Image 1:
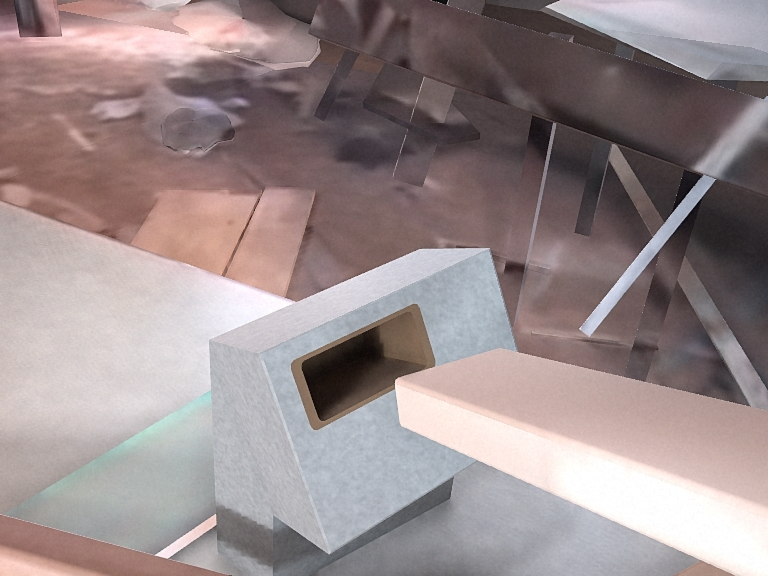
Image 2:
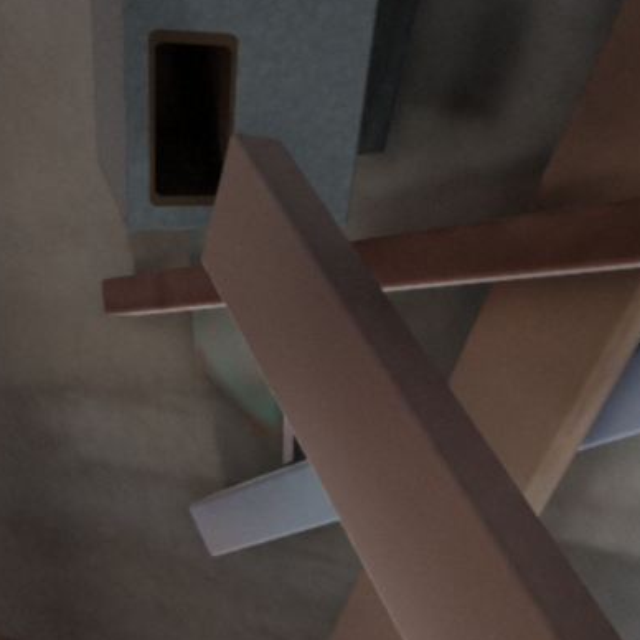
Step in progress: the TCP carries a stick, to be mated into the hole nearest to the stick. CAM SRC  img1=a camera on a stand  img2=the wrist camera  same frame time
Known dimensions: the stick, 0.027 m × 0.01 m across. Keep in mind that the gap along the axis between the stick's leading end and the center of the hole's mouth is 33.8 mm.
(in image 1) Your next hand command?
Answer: Swing the stick's back end 3° up in the image, pivoting on its leading end. Twist it 10° counterclockwise, as seen from its back end. Then slide it straight in.
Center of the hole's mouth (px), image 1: (367, 364)
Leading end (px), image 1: (453, 385)
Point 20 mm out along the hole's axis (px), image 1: (414, 375)
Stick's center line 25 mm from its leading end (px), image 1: (537, 413)
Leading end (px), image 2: (240, 203)
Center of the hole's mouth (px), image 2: (192, 123)
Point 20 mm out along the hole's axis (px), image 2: (218, 169)
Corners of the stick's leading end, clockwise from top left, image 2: (231, 131), (283, 140), (248, 266), (200, 262)
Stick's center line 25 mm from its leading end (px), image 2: (285, 278)
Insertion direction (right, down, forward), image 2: [-0.42, -0.69, 0.59]
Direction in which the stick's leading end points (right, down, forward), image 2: [-0.45, -0.71, 0.54]
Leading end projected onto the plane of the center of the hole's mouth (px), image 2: (194, 122)
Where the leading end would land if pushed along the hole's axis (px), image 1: (368, 365)
